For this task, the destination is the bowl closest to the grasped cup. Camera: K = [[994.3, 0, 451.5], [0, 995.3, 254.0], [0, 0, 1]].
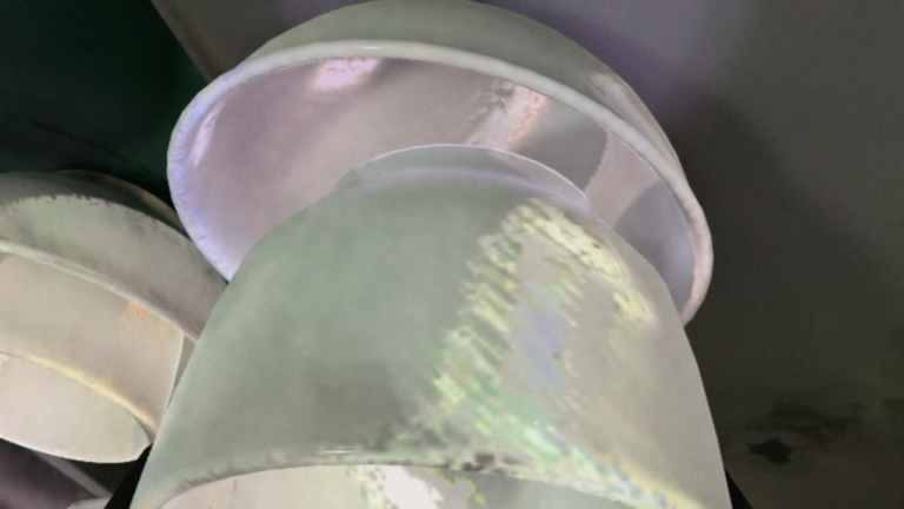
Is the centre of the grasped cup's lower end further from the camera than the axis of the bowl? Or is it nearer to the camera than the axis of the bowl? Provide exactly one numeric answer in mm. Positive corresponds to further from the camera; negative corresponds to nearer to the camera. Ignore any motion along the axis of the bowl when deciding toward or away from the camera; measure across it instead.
-15
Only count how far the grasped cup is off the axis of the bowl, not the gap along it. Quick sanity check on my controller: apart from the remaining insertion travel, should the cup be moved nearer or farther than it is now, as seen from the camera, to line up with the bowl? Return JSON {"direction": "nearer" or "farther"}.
{"direction": "farther"}
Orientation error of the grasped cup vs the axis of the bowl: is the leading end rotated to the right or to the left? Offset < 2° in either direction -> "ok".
left
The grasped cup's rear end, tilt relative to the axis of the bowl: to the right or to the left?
right
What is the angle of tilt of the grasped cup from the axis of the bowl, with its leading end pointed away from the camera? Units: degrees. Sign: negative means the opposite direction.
1
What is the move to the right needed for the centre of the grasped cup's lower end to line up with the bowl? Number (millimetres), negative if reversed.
-4
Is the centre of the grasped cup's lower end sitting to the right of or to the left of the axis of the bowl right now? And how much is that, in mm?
4 mm right
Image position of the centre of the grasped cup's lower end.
(460, 237)
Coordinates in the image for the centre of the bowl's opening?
(431, 251)
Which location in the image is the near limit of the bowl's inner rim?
(472, 72)
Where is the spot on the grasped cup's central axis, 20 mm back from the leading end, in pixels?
(450, 356)
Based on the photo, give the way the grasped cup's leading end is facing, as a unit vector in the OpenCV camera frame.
[0.07, -0.82, 0.57]
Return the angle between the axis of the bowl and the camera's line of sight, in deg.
56
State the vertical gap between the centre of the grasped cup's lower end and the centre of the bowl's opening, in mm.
6
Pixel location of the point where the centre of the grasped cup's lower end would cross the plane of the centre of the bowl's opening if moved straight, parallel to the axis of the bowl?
(468, 204)
